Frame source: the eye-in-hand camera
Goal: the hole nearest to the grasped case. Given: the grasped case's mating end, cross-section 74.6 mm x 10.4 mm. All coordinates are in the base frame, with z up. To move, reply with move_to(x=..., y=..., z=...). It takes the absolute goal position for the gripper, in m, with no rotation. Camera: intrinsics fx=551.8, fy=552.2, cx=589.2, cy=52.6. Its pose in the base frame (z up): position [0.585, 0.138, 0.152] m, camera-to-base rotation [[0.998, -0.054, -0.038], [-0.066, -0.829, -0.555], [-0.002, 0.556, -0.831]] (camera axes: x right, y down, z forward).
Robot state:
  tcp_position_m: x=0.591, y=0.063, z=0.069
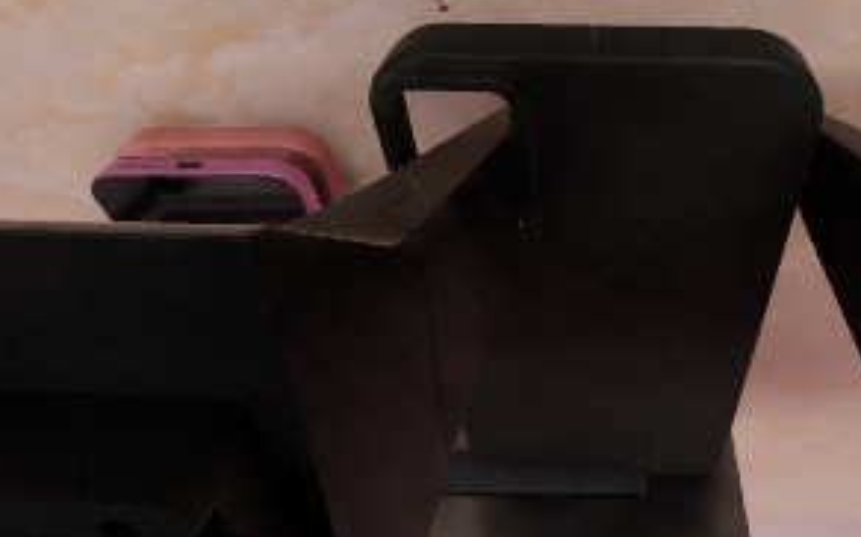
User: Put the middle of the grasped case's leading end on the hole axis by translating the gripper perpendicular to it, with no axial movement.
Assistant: move_to(x=0.568, y=0.064, z=0.072)
